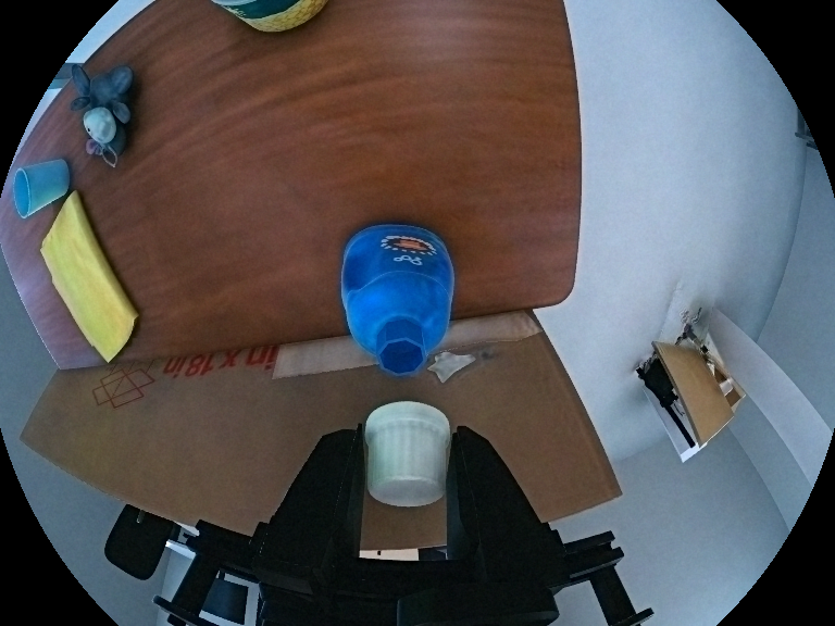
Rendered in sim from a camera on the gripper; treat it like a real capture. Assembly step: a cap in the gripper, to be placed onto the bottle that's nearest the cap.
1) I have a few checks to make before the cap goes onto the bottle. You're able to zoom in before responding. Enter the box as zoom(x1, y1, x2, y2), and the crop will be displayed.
zoom(300, 280, 580, 560)
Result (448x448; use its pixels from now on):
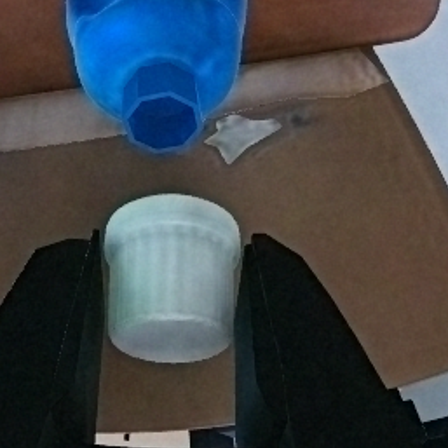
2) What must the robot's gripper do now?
Swing the cap's back end 4 degrees to the right, pivoting on its leading end. Shift the cap 1 mm to the left. Then push it straight on.
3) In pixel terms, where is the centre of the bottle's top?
(163, 123)
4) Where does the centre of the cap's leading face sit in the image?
(172, 233)
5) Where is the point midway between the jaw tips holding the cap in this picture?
(171, 290)
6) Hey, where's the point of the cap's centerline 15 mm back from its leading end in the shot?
(171, 299)
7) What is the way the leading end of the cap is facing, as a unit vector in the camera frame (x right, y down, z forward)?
[-0.01, -0.53, 0.85]
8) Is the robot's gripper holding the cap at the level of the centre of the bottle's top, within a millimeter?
No
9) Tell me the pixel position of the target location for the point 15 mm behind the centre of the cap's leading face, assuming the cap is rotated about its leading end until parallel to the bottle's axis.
(176, 299)
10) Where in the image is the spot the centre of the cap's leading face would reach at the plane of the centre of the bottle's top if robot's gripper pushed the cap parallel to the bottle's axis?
(166, 122)
